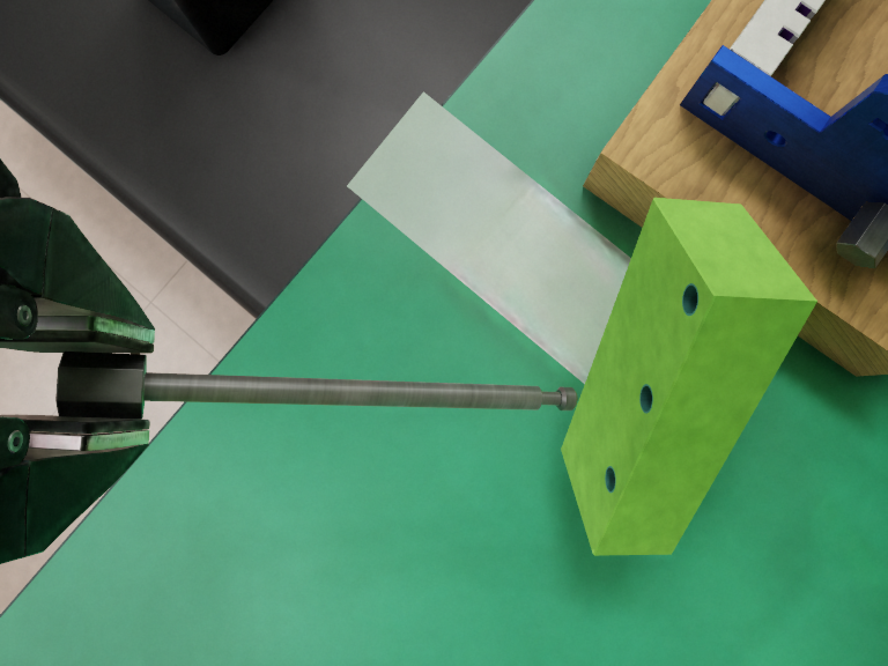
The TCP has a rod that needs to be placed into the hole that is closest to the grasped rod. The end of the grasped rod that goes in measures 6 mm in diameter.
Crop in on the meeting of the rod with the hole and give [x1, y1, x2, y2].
[480, 280, 720, 520]
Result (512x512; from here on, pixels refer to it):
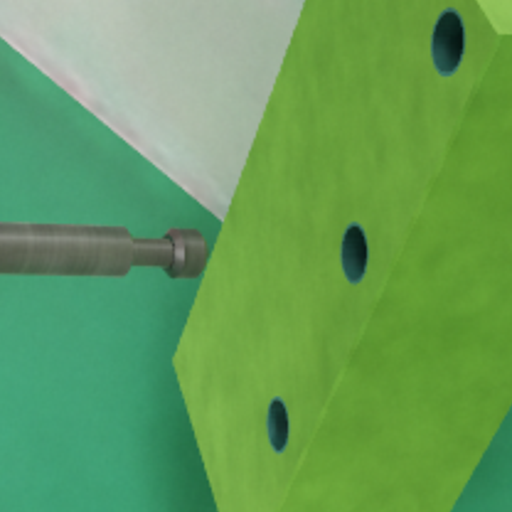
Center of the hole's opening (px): (354,253)
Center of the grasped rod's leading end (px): (199,253)
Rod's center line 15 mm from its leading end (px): (83,250)
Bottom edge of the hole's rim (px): (354,280)
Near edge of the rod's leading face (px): (211,254)
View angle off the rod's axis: 62 degrees
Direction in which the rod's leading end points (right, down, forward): [0.95, 0.05, 0.32]
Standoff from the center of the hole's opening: 19 mm
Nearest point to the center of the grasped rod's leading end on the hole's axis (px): (203,249)
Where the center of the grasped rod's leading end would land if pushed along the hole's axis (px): (348,257)
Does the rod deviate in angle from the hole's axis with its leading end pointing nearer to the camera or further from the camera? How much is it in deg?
8 degrees further
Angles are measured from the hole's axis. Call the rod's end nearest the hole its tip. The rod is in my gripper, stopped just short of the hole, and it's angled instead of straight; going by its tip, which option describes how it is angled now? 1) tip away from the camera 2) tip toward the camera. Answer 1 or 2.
1
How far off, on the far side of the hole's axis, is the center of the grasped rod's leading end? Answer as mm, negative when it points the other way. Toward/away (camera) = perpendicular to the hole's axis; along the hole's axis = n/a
2
